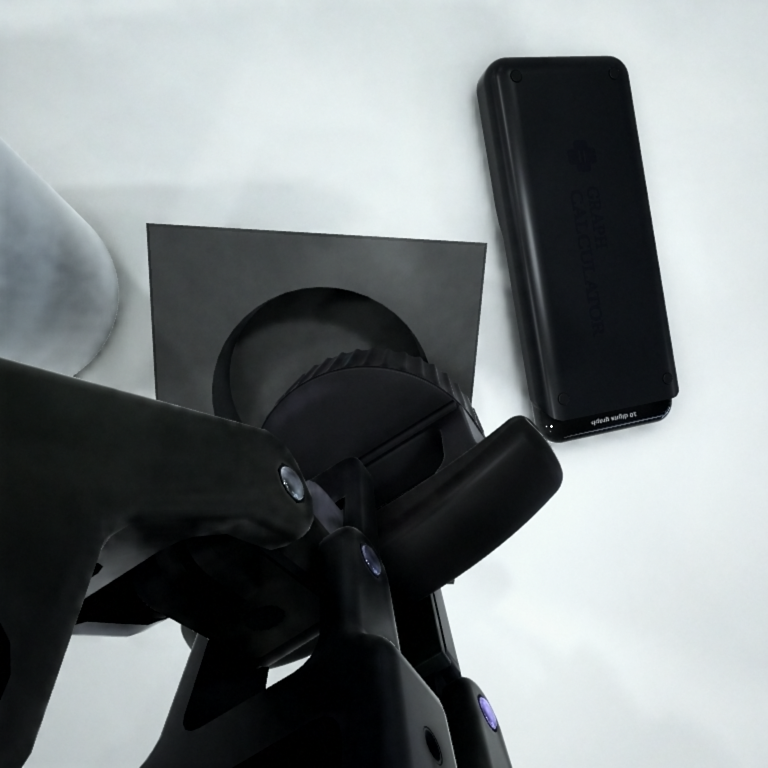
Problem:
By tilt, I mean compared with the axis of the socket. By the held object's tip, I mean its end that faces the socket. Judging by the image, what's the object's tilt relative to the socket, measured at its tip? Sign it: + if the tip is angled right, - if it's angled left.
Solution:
7.2°

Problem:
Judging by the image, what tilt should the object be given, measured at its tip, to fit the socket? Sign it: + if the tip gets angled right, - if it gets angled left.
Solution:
-7.2°

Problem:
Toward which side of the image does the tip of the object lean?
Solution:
Right

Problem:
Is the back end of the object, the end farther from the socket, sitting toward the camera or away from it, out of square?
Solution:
Away from it

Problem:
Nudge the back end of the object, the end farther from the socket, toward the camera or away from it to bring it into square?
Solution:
Toward the camera

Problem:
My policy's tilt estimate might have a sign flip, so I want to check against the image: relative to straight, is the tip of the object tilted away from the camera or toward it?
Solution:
The tip is tilted toward the camera.

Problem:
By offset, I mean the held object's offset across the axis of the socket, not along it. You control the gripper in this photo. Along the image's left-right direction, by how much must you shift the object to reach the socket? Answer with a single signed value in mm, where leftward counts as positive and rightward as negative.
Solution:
+17 mm

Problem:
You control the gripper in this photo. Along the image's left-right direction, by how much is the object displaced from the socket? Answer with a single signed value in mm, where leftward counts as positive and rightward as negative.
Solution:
-17 mm

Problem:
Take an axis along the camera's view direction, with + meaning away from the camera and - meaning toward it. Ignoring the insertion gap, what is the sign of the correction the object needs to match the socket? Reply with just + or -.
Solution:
-
